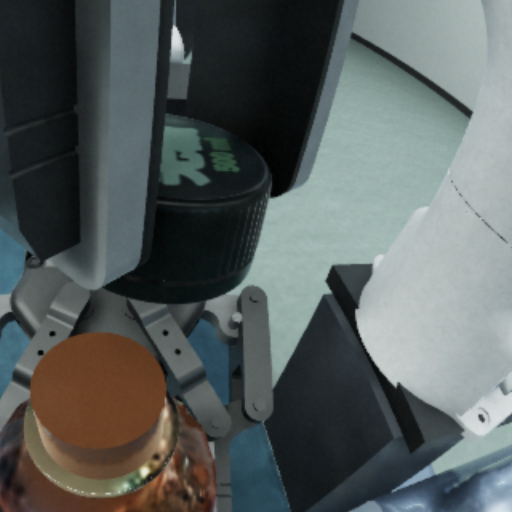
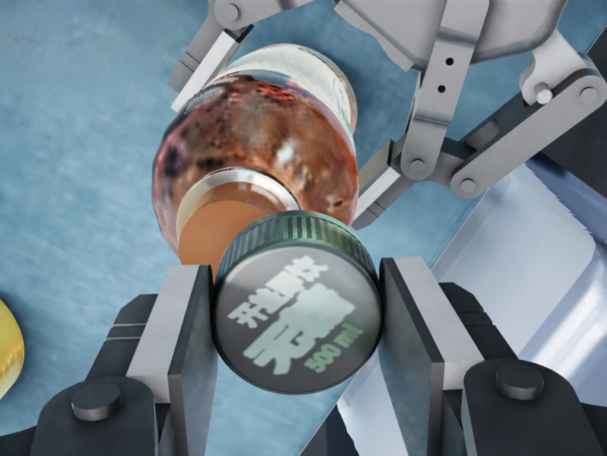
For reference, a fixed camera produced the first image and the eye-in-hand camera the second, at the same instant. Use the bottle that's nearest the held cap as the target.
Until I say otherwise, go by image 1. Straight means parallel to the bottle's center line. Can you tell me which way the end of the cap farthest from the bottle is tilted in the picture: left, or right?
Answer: Right

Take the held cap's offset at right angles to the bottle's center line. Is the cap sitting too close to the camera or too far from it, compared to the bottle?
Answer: Too far

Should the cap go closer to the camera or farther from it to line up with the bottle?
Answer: Closer

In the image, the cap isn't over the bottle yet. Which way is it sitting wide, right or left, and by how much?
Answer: Right, 8.8 mm

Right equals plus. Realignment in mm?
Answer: -8.8 mm

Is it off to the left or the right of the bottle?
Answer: right

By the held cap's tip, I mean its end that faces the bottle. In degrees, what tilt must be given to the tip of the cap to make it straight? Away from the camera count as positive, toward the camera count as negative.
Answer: +3°
